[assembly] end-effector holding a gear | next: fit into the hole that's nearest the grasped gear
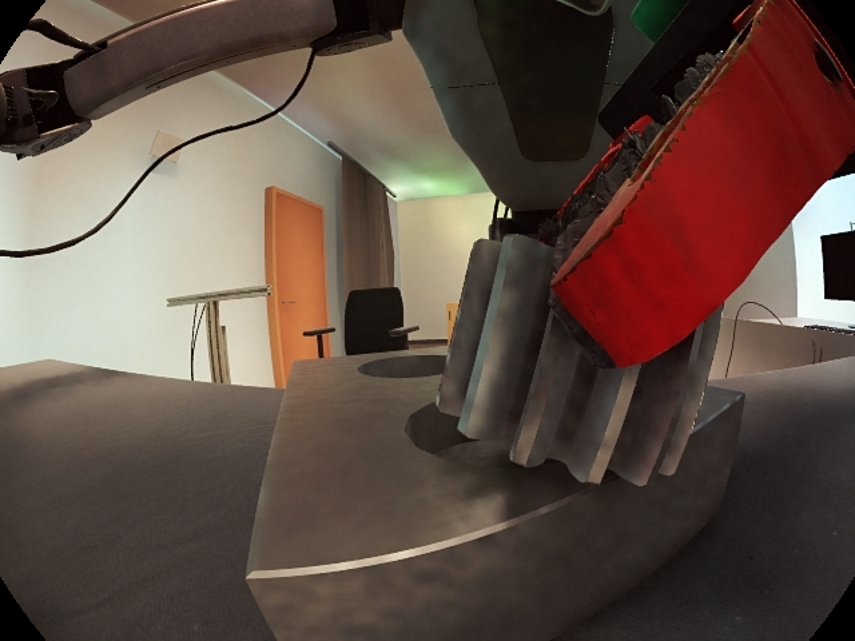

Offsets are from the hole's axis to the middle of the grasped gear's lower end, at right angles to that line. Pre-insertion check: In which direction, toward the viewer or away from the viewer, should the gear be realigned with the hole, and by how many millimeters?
Away from the viewer, 19 mm
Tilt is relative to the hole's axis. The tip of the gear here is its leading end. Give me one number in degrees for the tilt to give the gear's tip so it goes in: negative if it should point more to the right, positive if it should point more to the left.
-15°
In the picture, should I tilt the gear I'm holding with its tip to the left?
No
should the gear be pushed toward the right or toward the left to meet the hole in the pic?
toward the left
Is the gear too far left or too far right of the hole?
right
